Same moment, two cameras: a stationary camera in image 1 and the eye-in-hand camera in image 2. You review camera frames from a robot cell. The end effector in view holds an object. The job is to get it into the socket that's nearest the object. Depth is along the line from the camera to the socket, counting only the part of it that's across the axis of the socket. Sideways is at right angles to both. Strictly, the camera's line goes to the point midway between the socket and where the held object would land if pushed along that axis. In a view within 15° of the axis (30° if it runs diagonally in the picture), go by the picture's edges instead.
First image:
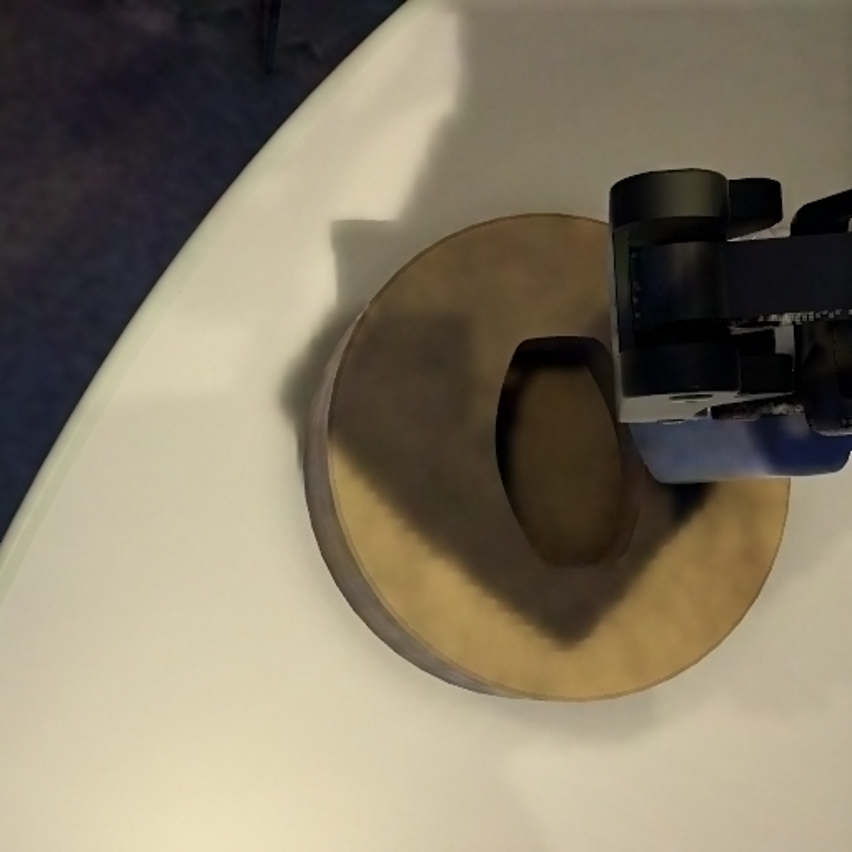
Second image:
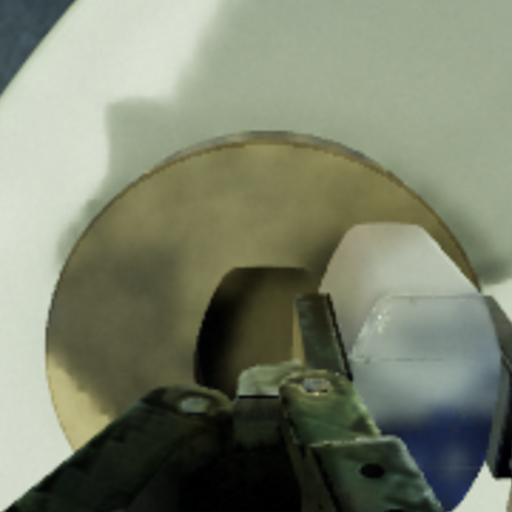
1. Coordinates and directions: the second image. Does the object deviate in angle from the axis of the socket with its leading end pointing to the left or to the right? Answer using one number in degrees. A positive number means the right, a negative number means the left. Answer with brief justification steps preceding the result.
Leading end at (380, 322)
30 mm back along its center line: (407, 386)
If it were straight, that would be at (400, 370)
The difference has a component of 5.6 px to the right
At about 5.36 px/mm, that's 5.6 / 5.36 = 1.0 mm
Its tail end leans asin(1.0 / 30) = 2° that way, so its leading end points to the left
So: -2
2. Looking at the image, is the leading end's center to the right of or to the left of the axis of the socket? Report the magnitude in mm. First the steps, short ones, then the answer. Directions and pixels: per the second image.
Leading end at (380, 322), socket at (267, 370)
Gap along the axis ≈ 5.0 mm
Pushed straight in, it lands at (377, 315)
Its miss has a component of 118.1 px to the right
Scale that way ≈ 4.43 px/mm
Offset = 118.1 / 4.43 = 26.7 mm
So: right, 26.7 mm
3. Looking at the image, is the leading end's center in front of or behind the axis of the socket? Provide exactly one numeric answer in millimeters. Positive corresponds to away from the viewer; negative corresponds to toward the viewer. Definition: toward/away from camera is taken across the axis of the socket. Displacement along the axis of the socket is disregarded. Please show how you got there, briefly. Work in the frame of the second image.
The second image: leading end at (380, 322), socket at (267, 370)
The first image: leading end at (680, 377), socket at (571, 448)
Let g be the gap along the axis, d the offset away from the second image's camera, and s the offset to the right in the second image
s ≈ 26.7 mm
In the second image it looks -10.7 mm out along the axis: 0.36 g + 0.92 d - 0.18 s = -10.7
In the first image it looks 27.2 mm out along the axis: 0.4 g - 0.12 d + 0.91 s = 27.2
Solving: g = 4.8 mm, d = -8.3 mm
So: -8.3
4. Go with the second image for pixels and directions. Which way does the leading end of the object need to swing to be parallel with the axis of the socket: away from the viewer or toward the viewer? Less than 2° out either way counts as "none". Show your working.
If it were straight, the object would be seen about 19° from end-on
It's seen about 26° from end-on
Its tail end leans 26 - 19 = 7° away from the viewer, so its leading end points toward the viewer
So: away
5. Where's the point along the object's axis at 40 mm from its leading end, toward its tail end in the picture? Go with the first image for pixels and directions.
(791, 353)
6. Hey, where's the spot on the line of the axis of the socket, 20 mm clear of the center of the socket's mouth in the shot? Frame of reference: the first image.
(609, 432)
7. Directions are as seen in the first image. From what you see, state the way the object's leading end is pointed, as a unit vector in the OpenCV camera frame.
[-0.33, 0.08, 0.94]
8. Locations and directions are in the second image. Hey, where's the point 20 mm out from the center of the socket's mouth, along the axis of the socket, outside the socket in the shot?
(266, 404)
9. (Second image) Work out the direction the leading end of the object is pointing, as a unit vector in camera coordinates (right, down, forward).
[-0.02, -0.35, 0.94]
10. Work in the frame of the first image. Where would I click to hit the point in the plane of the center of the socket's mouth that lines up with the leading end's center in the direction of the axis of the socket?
(669, 382)
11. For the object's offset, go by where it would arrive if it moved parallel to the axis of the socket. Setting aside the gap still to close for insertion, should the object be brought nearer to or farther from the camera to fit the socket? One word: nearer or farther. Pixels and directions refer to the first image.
nearer
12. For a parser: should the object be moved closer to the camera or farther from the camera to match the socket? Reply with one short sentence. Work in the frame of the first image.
It should be moved closer to the camera.
